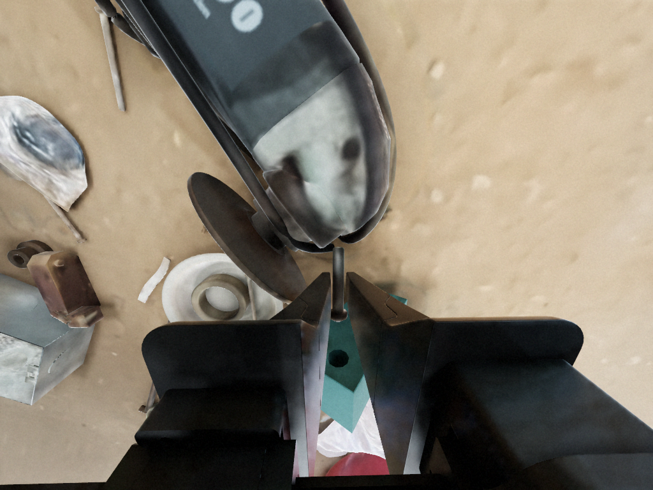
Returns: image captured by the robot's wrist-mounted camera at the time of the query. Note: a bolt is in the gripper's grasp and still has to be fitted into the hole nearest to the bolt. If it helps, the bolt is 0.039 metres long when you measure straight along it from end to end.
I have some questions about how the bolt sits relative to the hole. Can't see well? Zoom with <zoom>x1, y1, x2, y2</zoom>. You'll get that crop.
<zoom>230, 230, 420, 420</zoom>
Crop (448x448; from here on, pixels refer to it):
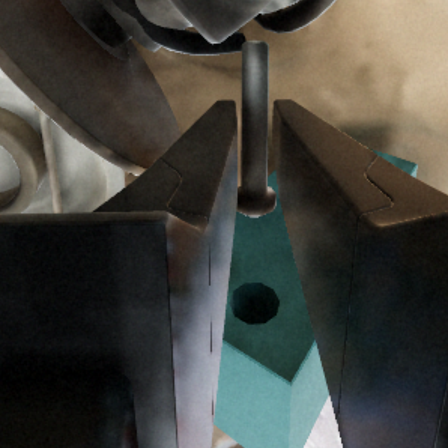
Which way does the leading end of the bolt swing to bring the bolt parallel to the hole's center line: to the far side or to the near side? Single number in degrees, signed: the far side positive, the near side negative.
12
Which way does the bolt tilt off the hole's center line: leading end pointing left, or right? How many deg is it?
0°
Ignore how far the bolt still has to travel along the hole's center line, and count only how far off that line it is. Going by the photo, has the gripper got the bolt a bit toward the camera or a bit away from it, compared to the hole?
A bit toward the camera, 3.8 mm.
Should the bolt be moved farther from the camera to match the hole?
Yes
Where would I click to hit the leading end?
(253, 210)
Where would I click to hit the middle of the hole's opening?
(254, 302)
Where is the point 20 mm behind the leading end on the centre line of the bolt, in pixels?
(254, 126)
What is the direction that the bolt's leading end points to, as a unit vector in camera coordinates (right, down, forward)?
[0.00, 0.99, 0.14]
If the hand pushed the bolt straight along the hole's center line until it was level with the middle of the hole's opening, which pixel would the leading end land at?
(253, 315)
